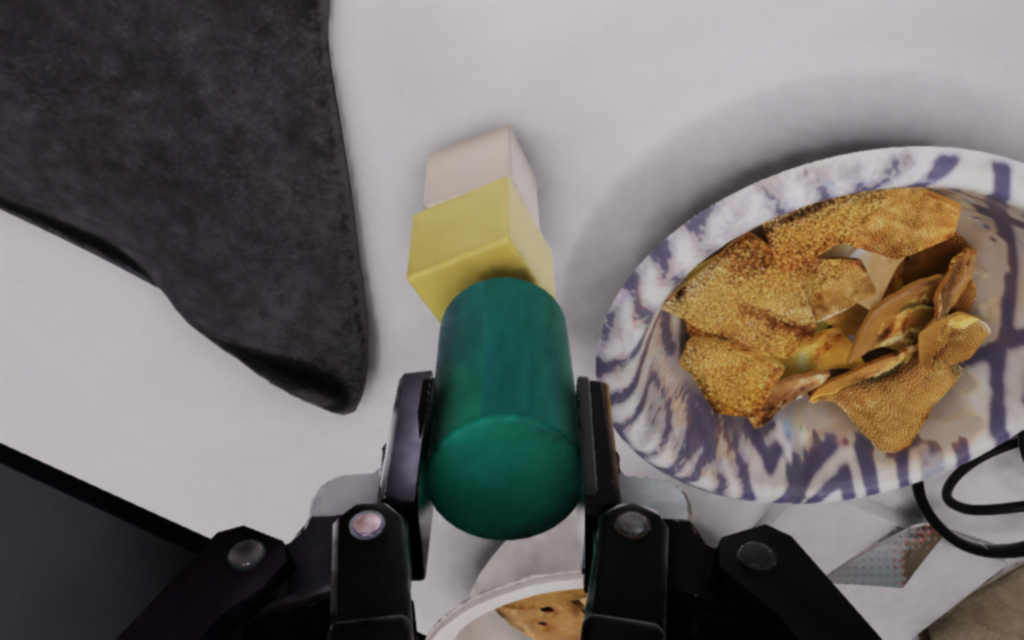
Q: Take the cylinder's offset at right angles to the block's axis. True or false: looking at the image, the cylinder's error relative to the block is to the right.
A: True
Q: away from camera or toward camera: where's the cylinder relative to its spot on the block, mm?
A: toward camera, 5 mm
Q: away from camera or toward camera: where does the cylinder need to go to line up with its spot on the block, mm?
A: away from camera, 5 mm
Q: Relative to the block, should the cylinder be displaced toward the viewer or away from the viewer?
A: Away from the viewer
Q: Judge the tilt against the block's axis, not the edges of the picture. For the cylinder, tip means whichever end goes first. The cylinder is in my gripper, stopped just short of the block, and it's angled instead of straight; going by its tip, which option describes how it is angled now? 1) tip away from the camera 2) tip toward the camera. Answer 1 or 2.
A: 1
